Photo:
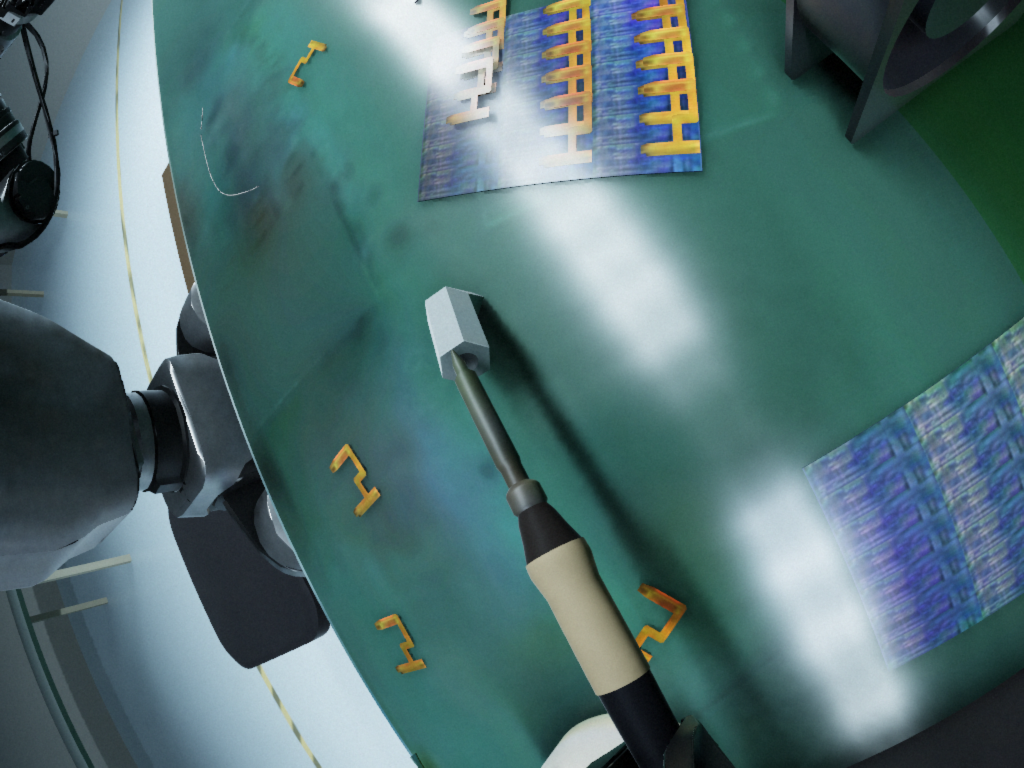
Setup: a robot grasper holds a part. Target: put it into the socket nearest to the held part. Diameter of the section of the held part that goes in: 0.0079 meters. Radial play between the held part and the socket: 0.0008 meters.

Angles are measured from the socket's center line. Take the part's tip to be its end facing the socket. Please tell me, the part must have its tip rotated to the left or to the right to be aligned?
To the right.
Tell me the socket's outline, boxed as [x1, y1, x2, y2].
[453, 352, 478, 373]
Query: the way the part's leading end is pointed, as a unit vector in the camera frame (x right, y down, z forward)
[-0.43, -0.79, 0.43]
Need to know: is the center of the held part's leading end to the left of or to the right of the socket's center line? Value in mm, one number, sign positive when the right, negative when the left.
-3.3
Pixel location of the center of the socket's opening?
(465, 363)
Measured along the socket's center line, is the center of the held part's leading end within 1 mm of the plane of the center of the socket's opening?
Yes
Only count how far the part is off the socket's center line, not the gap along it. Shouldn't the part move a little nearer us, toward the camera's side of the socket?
No
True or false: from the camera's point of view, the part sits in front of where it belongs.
True
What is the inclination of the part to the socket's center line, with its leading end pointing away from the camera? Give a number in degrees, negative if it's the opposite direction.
-18
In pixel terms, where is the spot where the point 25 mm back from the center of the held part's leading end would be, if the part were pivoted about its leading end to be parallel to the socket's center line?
(467, 399)
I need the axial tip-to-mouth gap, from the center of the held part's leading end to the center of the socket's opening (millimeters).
0.9
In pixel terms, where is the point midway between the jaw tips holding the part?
(661, 733)
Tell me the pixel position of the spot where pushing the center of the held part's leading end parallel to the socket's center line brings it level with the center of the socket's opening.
(451, 349)
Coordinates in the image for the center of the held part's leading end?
(452, 350)
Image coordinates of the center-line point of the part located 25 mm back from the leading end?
(481, 408)
